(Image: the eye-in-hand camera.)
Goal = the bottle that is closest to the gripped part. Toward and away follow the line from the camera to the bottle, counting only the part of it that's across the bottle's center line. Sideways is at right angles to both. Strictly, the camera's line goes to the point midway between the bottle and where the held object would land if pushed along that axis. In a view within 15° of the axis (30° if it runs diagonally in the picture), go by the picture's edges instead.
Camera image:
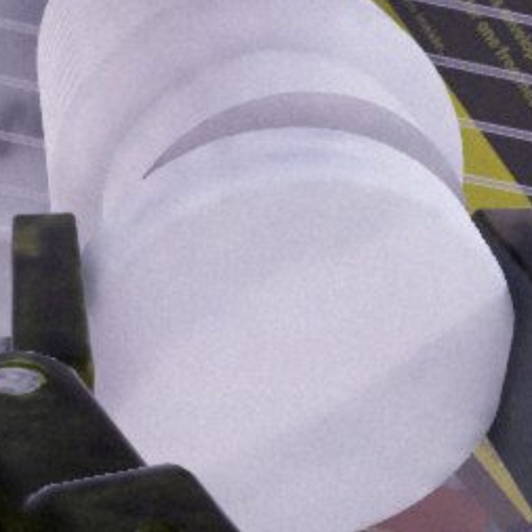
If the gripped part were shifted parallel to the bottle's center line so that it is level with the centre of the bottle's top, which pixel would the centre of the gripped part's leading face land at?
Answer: (264, 296)
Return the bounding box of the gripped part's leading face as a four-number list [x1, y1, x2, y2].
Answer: [64, 127, 487, 487]
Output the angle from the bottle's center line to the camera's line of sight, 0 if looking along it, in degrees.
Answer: 26°
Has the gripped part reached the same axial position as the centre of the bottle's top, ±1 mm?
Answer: no
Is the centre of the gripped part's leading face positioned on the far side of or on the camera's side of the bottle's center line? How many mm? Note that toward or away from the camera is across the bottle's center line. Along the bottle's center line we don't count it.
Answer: far side, 2 mm
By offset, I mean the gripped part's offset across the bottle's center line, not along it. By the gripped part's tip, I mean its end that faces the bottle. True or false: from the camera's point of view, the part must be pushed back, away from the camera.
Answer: False
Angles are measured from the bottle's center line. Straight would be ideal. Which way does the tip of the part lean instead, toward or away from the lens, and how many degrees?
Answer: Toward the lens, 5°
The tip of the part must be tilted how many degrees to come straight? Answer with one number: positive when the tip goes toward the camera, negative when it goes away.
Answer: -5°
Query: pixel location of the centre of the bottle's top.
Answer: (291, 265)
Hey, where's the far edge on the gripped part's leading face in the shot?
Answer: (342, 473)
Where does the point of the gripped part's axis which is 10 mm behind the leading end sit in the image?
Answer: (289, 369)
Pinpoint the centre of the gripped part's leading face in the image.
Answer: (273, 320)
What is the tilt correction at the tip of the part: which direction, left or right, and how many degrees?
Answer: Left, 2°
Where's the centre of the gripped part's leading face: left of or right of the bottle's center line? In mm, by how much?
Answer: left, 4 mm
